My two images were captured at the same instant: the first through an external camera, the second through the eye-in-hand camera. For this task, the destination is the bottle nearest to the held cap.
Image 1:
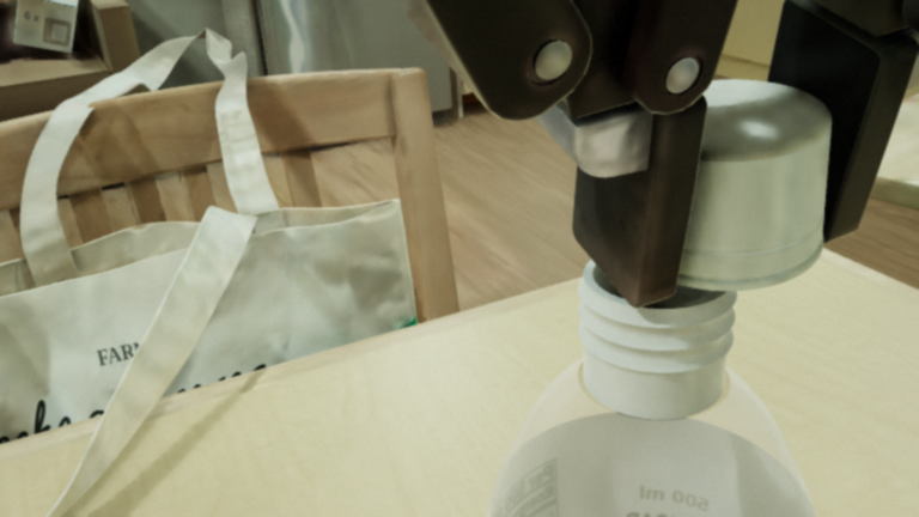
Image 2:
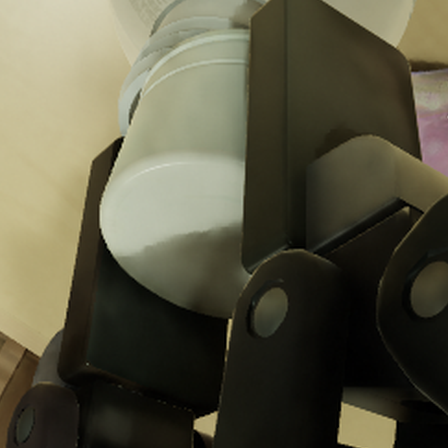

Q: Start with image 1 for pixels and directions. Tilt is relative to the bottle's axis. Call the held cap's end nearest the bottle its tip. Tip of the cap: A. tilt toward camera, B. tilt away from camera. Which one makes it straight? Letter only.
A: A
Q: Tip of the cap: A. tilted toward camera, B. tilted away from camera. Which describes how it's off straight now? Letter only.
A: B
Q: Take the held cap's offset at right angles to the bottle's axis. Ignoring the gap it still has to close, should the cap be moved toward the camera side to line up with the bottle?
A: Yes
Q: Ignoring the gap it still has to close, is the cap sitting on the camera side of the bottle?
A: No
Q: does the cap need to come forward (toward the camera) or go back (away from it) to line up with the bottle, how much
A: forward, 4 mm
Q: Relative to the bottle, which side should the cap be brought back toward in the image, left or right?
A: Left
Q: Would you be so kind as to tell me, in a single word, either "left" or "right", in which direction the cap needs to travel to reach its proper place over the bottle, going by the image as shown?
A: left
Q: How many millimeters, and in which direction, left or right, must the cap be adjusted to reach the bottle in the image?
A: 10 mm, left
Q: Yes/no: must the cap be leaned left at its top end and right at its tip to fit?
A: no
